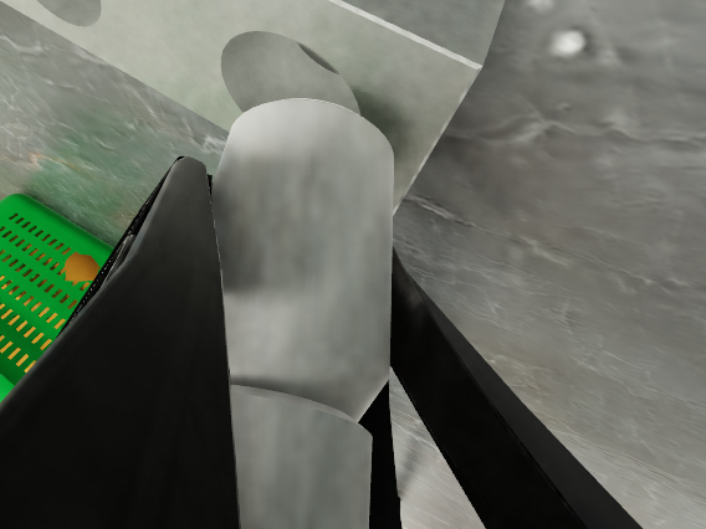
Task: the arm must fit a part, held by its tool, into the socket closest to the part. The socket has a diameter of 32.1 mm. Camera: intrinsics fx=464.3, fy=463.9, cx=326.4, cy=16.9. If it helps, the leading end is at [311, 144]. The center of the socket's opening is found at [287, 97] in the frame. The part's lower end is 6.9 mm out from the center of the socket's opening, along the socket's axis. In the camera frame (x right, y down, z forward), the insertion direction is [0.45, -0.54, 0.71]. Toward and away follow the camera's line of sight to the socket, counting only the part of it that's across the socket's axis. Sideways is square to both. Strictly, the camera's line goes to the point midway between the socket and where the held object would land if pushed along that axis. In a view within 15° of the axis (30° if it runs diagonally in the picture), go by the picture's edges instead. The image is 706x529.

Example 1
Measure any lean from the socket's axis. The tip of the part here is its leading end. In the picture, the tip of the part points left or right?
left
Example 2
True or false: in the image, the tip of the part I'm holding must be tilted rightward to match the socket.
True
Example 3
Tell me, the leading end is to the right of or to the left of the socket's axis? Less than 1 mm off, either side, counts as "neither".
Right
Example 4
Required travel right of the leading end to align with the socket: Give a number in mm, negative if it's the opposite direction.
-9.0
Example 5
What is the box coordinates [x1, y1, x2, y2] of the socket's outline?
[220, 31, 361, 155]
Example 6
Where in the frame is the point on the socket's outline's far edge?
[265, 133]
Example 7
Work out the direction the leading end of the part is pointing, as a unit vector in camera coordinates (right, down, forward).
[0.13, -0.64, 0.75]
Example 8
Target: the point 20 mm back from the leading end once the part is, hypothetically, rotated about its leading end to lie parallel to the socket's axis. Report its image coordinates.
[250, 240]
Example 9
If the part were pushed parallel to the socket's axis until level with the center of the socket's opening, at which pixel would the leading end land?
[328, 117]
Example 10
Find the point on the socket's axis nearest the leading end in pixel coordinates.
[268, 122]
